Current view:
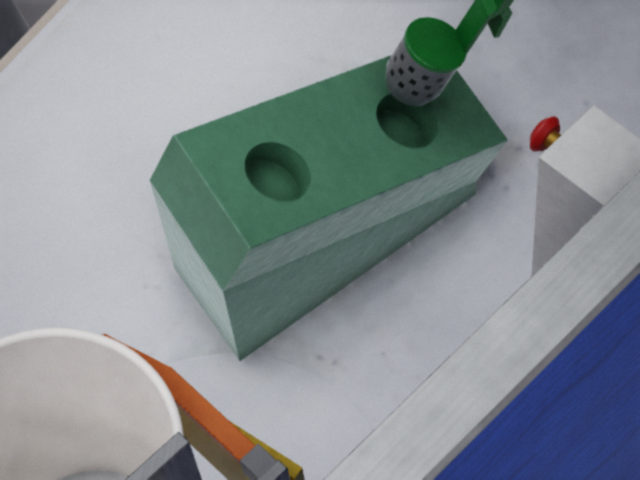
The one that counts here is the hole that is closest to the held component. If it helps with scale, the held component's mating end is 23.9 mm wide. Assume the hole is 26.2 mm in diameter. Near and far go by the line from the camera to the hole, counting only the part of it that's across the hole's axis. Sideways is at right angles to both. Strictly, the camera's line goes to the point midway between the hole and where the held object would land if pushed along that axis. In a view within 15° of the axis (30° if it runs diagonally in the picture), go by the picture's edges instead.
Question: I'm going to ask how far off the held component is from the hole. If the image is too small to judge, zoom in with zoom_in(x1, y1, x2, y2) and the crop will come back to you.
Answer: zoom_in(270, 0, 540, 270)
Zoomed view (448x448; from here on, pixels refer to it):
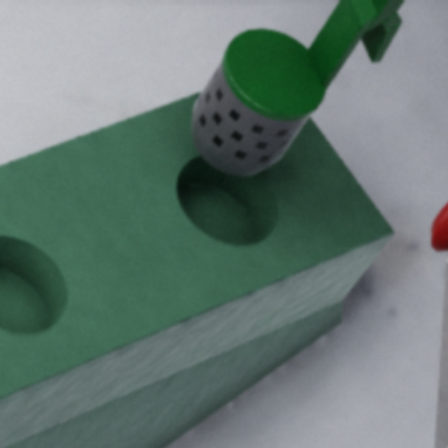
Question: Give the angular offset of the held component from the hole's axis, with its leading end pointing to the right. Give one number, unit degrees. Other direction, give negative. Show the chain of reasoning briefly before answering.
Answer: Leading end at (230, 142)
50 mm back along its center line: (316, 10)
If it were straight, that would be at (318, 12)
The difference has a component of 2.5 px to the left
At about 4.49 px/mm, that's 2.5 / 4.49 = 0.6 mm
Its back end leans asin(0.6 / 50) = 1° that way, so its leading end points to the right
Answer: 1
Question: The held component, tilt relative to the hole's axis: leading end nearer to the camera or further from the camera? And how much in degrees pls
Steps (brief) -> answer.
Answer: If it were straight, the held component would be seen about 44° from end-on
It's seen about 44° from end-on
Its back end leans 44 - 44 = 0°
Answer: 0°
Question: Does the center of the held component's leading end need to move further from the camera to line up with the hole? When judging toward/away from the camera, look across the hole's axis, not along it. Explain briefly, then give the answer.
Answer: Leading end at (230, 142), hole at (227, 199)
Gap along the axis ≈ 10.7 mm
Pushed straight in, it lands at (213, 167)
Its miss has a component of 17.9 px further from the camera
Scale that way ≈ 3.08 px/mm
Offset = 17.9 / 3.08 = 5.8 mm
Answer: no
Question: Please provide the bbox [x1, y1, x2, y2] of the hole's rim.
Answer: [176, 154, 278, 245]
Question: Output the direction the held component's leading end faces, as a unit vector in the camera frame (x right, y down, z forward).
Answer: [-0.34, 0.52, 0.78]
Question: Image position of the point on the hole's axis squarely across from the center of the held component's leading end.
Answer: (245, 173)
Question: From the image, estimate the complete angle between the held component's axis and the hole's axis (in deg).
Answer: 1°
